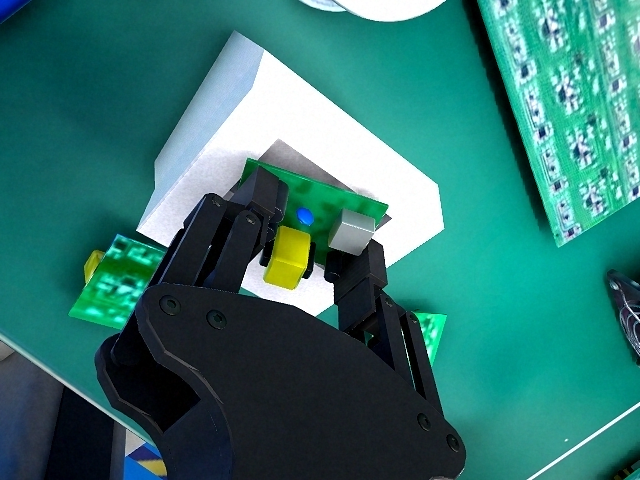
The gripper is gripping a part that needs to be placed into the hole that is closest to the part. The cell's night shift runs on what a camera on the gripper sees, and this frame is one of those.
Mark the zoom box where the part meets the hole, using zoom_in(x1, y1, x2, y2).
zoom_in(140, 50, 430, 340)
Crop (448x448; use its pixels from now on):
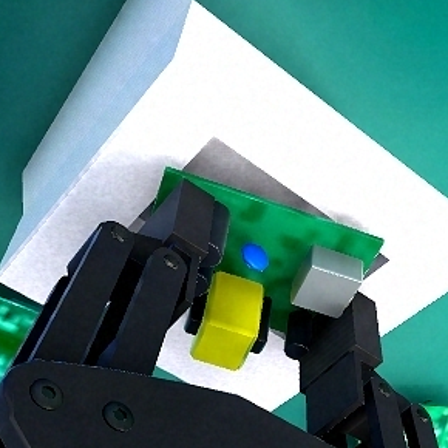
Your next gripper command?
Roll the part 20.0° clockwise, as seen from its back end. Then push it straight in.
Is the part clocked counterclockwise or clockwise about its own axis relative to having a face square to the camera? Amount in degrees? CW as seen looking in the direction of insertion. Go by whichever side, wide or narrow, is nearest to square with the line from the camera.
11.2° clockwise
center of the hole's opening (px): [253, 249]
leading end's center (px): [251, 261]
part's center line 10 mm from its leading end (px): [246, 292]
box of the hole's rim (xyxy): [116, 135, 390, 339]
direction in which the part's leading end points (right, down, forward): [0.09, -0.71, 0.70]
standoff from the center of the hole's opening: 4 mm
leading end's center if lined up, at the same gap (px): [251, 262]
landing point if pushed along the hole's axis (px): [253, 248]
